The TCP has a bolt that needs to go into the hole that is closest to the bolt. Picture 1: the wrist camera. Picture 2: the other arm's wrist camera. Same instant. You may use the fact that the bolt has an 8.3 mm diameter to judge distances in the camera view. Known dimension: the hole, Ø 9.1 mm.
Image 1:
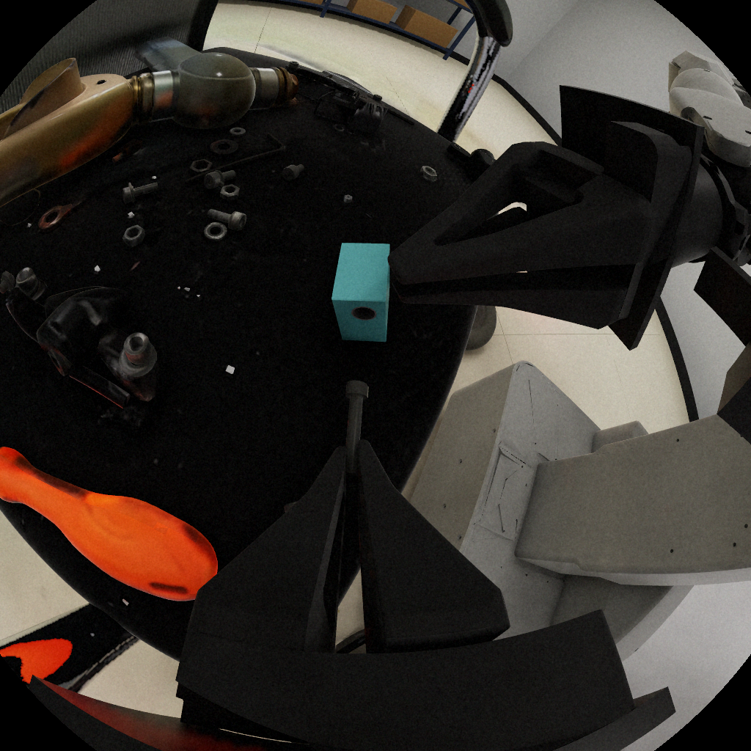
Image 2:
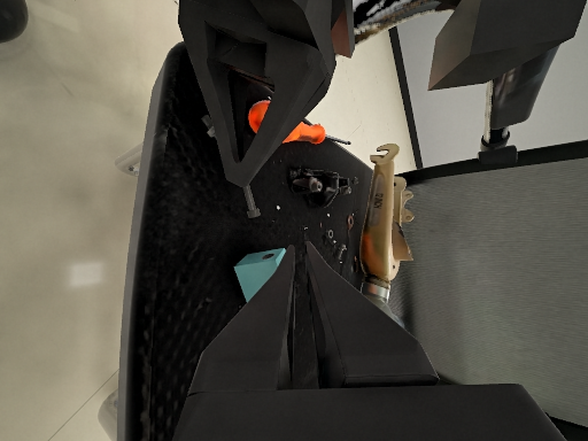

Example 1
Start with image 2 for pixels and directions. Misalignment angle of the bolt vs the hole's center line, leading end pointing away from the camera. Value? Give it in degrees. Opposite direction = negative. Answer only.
+2
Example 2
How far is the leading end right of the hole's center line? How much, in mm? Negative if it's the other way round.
-0.4
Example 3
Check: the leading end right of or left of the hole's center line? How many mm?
Left, 0.4 mm
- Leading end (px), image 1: [357, 383]
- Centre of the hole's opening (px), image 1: [363, 313]
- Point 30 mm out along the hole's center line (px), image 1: [356, 382]
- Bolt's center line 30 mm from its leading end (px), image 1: [350, 464]
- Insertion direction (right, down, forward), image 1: [0.07, -0.93, 0.37]
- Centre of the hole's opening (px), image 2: [268, 256]
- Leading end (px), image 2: [254, 216]
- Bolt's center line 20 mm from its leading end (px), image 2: [246, 188]
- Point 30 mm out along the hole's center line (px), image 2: [255, 217]
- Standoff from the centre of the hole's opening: 30.4 mm
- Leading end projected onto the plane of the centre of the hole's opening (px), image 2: [267, 256]
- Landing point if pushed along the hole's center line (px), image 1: [364, 313]
